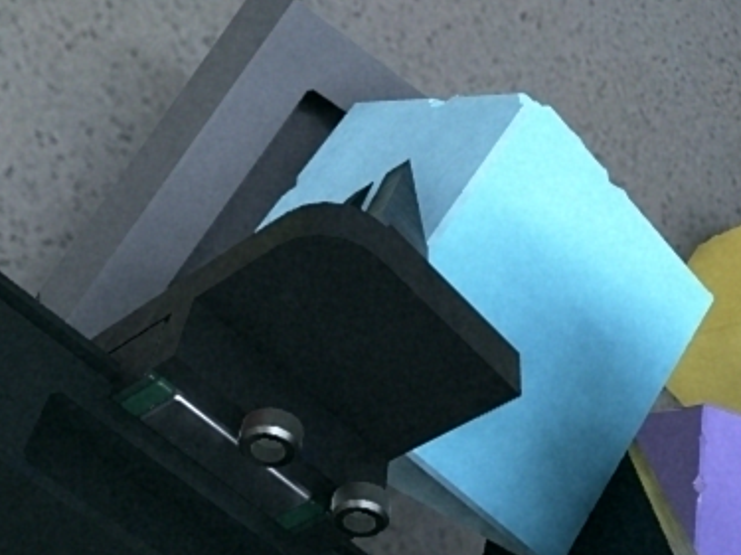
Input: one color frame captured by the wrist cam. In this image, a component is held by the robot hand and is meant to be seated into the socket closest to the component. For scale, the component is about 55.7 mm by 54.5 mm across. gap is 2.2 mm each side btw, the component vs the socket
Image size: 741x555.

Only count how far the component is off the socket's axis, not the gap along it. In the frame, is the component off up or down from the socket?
up
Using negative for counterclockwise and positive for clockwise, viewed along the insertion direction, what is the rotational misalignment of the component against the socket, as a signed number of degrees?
+11°
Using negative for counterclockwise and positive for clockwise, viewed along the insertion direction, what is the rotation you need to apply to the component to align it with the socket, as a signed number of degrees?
-11°
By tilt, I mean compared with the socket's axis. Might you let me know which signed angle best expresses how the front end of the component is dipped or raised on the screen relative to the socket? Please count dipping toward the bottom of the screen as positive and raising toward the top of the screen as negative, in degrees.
+15°
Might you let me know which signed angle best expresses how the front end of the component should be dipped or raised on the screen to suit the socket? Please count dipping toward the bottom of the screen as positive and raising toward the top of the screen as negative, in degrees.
-15°
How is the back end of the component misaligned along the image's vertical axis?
Tilted up
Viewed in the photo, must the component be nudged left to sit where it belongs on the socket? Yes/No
Yes
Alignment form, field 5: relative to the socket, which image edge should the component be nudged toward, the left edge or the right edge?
Left edge
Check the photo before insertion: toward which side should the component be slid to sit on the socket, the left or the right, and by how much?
The left, 1.5 mm
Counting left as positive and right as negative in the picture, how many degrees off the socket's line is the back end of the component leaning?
-12°
